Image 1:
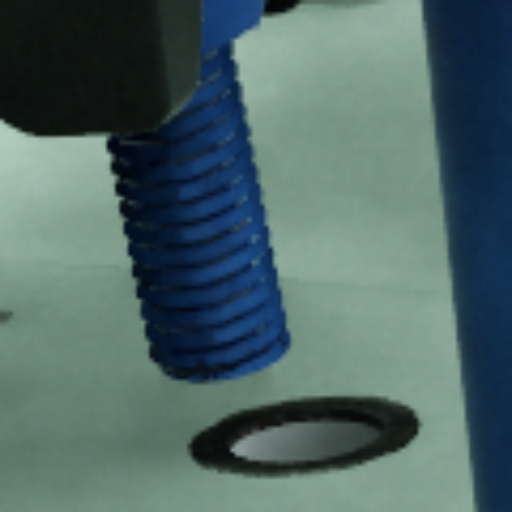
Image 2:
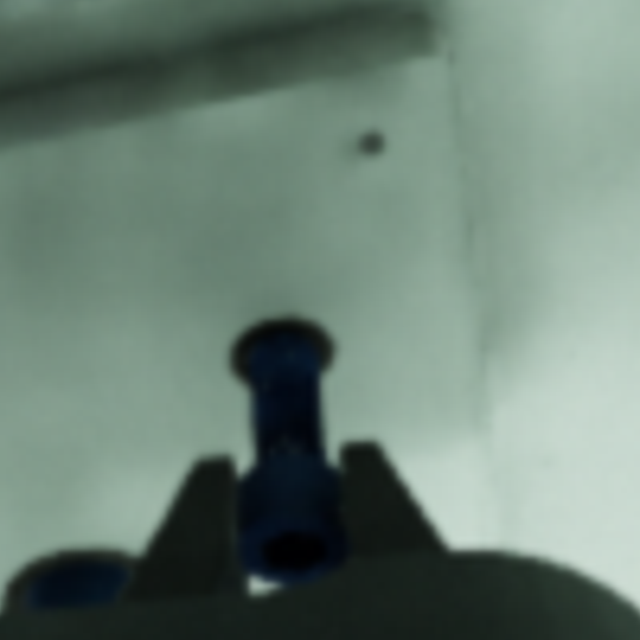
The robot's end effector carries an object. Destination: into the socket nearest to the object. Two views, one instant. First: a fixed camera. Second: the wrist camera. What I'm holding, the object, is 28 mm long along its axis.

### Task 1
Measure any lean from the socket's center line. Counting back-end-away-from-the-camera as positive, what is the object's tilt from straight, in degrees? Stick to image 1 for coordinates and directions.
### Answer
-6 degrees
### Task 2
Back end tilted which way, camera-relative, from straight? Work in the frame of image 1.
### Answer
Toward the camera.
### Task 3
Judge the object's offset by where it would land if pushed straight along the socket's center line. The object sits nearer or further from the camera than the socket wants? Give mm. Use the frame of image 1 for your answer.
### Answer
Further, 2.4 mm.
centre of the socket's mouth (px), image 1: (305, 435)
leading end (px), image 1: (220, 351)
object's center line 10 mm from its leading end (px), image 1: (188, 189)
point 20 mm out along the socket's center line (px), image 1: (266, 90)
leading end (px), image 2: (283, 354)
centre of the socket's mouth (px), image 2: (282, 355)
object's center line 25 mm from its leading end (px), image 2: (293, 529)
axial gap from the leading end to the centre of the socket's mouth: 4.5 mm
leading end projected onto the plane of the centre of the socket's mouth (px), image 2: (277, 327)
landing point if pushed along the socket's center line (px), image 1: (229, 429)
